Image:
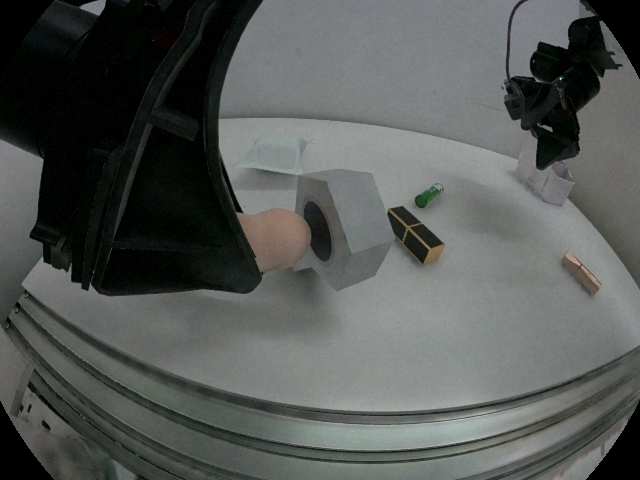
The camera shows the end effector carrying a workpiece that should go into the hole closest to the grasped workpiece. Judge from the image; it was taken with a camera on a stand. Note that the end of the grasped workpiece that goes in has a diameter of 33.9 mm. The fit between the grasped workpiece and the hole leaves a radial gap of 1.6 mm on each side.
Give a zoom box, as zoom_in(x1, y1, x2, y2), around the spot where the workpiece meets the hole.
zoom_in(220, 160, 350, 290)
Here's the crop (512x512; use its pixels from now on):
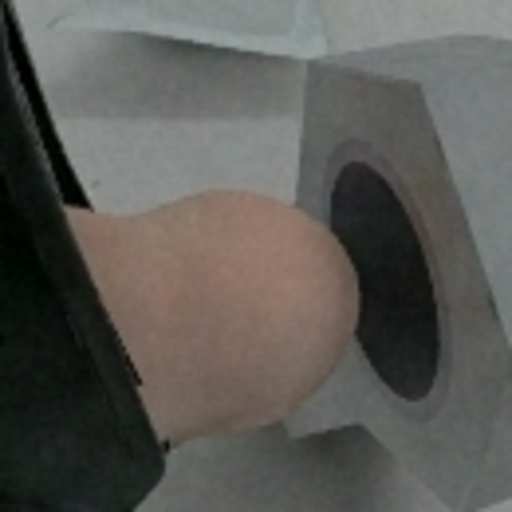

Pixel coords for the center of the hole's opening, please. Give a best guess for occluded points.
(379, 282)

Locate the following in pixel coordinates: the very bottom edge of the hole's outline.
(412, 401)

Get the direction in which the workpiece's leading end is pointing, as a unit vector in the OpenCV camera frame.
[0.90, -0.25, 0.37]

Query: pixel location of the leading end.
(354, 277)

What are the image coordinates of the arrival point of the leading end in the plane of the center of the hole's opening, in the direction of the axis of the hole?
(377, 270)

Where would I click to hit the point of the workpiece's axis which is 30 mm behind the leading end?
(158, 329)

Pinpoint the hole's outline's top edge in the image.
(346, 163)

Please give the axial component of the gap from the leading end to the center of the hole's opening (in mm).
3.8 mm

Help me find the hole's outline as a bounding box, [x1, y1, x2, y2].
[329, 161, 439, 401]

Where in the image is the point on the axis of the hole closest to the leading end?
(356, 289)

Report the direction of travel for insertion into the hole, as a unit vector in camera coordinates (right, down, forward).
[0.89, -0.26, 0.37]

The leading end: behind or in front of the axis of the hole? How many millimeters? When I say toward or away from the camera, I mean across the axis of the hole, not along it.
In front, 0.6 mm

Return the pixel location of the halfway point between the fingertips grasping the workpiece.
(144, 346)
